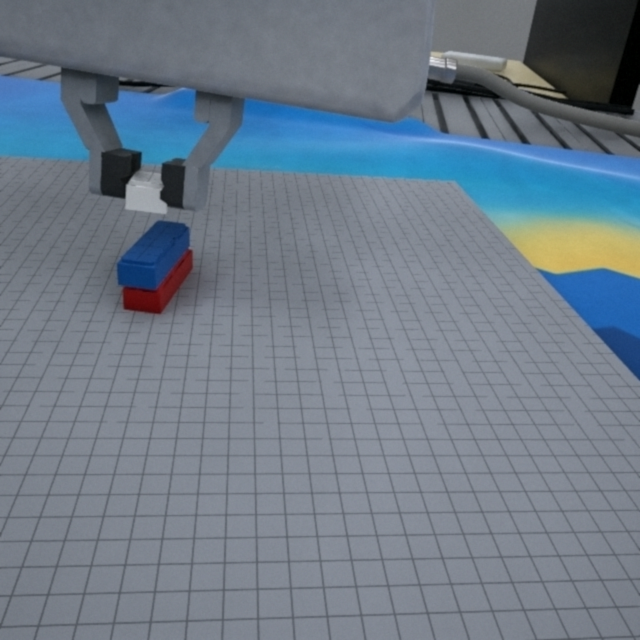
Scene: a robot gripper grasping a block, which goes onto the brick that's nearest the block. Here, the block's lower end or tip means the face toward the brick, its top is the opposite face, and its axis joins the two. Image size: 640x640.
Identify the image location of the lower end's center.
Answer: (149, 205)

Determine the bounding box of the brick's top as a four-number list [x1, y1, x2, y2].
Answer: [118, 219, 187, 262]

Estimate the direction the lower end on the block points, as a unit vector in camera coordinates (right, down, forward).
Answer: [-0.15, 0.92, 0.36]

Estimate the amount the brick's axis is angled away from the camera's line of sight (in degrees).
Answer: 68

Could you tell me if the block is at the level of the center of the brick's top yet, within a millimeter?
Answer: no

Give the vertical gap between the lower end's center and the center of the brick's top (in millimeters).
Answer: 16.0

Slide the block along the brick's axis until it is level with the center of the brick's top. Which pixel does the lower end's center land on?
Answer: (150, 241)

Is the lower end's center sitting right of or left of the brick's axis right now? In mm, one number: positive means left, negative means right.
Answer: 2.0

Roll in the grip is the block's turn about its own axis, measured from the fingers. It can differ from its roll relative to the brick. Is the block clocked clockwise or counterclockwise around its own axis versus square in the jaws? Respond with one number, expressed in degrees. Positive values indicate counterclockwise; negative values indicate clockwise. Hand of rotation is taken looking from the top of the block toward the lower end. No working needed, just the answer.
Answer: 14

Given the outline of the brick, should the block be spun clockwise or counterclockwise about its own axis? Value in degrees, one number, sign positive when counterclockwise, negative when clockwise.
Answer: -13

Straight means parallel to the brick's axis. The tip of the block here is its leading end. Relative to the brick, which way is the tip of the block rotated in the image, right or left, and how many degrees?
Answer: Left, 5 degrees

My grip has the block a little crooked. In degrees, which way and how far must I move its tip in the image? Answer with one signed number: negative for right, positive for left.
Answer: -5°

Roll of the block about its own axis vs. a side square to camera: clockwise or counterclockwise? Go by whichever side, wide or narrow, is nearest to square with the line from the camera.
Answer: clockwise

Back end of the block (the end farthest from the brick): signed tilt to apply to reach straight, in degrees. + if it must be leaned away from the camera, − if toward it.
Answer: -6°
